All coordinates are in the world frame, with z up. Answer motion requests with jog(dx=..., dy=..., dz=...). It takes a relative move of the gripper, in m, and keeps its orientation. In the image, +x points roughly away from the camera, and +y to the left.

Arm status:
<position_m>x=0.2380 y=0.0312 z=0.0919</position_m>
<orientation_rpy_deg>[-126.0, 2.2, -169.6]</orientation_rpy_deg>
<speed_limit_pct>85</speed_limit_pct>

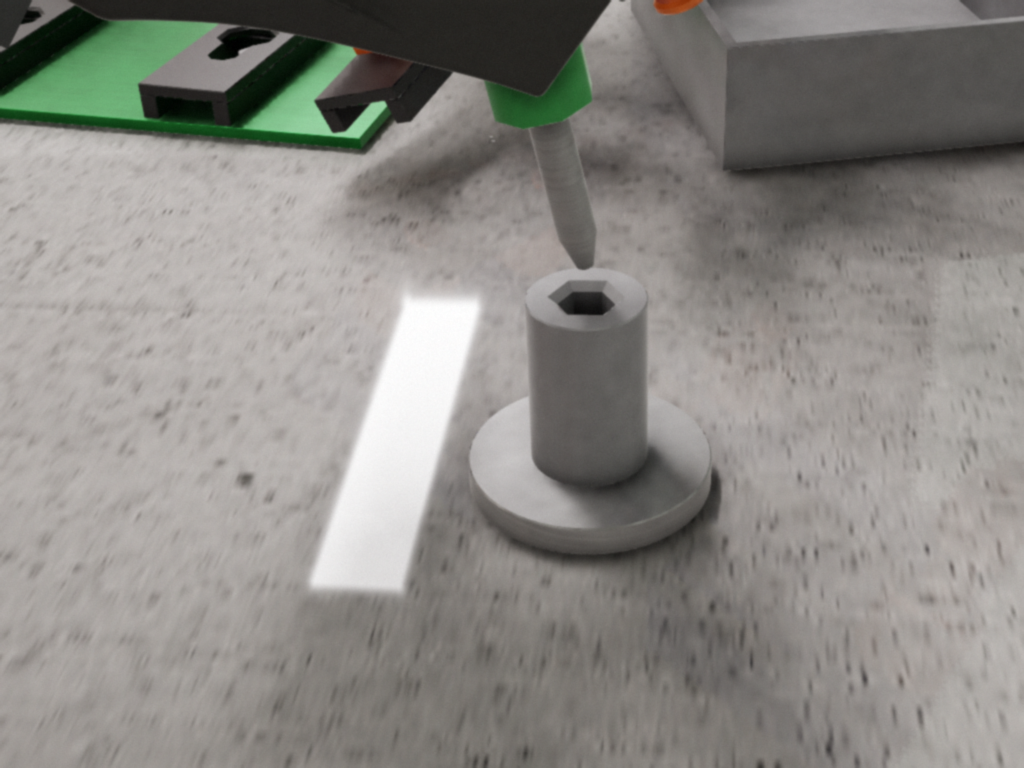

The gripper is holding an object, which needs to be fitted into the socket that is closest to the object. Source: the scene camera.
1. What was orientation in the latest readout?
[-126.0, 2.2, -169.6]
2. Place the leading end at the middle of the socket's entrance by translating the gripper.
jog(dx=-0.0007, dy=0.0000, dz=-0.0059)
